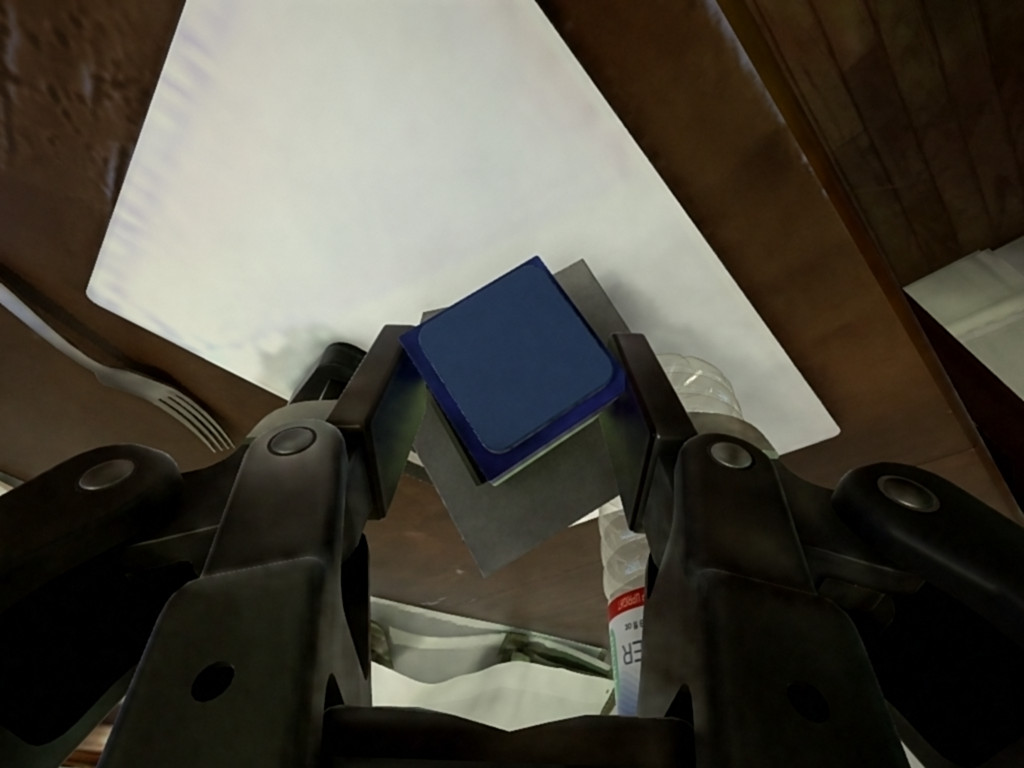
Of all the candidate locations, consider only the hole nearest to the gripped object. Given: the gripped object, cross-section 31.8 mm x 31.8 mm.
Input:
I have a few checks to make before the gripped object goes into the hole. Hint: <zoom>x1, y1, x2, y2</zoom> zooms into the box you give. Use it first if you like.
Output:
<zoom>330, 200, 700, 570</zoom>
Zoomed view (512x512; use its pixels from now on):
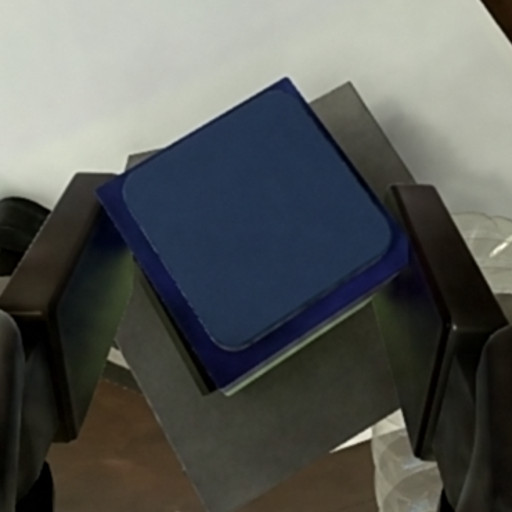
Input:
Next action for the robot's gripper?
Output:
Swing the gripped object's tail end 4° toward the bottom of the picture, pivoting on its leading end. Twist it 3° clockwise, as seen from its tail end. Shift the gripped object 3.2 mm left and 0.6 mm toward the top of the picture. Then guide it straight in.
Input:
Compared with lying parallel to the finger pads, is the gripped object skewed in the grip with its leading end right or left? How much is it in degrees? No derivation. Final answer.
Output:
0°
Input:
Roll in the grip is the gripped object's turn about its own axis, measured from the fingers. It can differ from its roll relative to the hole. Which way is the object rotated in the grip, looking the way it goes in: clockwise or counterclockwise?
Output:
counterclockwise
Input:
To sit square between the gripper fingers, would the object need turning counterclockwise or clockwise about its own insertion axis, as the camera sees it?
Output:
Clockwise
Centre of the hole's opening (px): (235, 278)
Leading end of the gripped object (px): (252, 280)
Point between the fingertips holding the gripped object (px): (255, 228)
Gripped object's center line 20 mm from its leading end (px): (253, 255)
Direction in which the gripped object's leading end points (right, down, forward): [-0.01, 0.25, 0.97]
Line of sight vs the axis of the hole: 8°
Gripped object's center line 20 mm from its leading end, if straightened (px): (254, 263)
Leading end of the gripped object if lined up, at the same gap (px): (235, 277)
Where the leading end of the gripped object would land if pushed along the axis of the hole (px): (252, 281)
